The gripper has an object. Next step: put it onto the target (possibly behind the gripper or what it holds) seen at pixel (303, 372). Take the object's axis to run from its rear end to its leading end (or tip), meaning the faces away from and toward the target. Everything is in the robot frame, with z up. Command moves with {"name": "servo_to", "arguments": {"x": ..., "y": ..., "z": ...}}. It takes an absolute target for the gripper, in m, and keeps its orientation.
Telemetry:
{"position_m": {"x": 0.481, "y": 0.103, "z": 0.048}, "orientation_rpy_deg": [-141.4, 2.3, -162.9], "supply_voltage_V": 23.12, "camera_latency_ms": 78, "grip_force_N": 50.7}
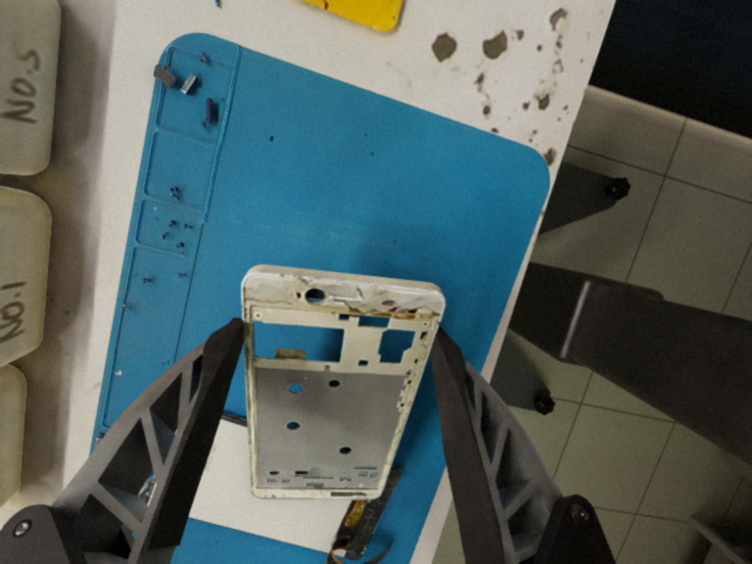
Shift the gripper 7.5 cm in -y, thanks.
{"name": "servo_to", "arguments": {"x": 0.481, "y": 0.028, "z": 0.048}}

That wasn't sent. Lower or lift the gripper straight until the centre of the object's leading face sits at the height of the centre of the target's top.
{"name": "servo_to", "arguments": {"x": 0.481, "y": 0.103, "z": 0.019}}

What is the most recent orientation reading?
[-141.4, 2.3, -162.9]
